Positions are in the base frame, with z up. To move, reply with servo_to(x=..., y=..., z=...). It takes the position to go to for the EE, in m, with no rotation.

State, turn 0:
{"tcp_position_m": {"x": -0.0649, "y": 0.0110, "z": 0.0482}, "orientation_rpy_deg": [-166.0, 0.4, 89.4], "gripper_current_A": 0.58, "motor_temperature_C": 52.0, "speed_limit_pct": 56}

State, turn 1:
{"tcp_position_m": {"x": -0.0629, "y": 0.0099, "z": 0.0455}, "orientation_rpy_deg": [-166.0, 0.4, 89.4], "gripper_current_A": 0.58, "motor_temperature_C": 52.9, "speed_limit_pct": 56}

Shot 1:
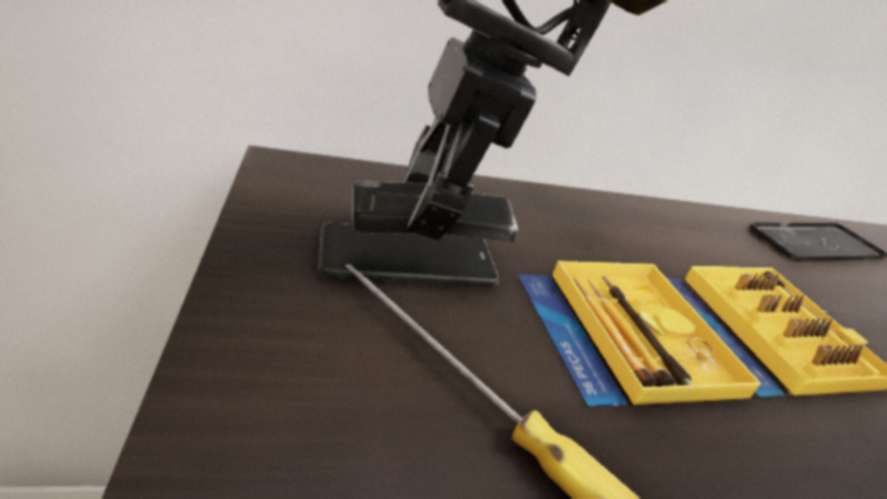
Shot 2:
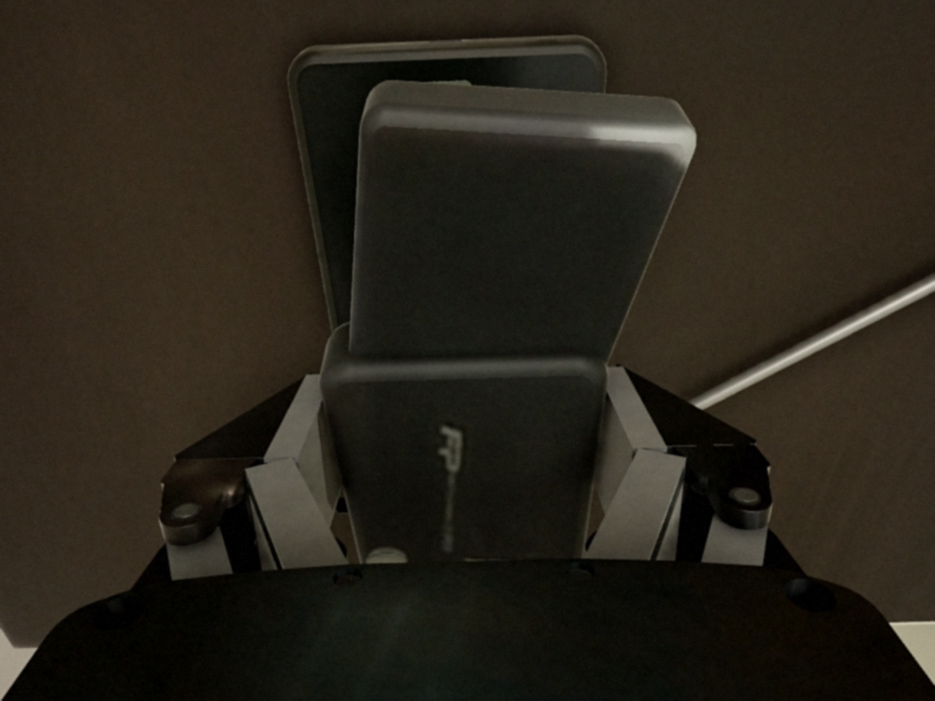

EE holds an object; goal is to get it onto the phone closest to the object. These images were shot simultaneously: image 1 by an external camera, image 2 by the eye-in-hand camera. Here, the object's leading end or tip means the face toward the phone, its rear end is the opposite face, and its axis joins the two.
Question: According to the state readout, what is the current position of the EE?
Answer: {"x": -0.0629, "y": 0.0099, "z": 0.0455}

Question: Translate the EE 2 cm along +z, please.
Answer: servo_to(x=-0.0629, y=0.0099, z=0.0655)

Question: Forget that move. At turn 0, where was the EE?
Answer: {"x": -0.0649, "y": 0.0110, "z": 0.0482}
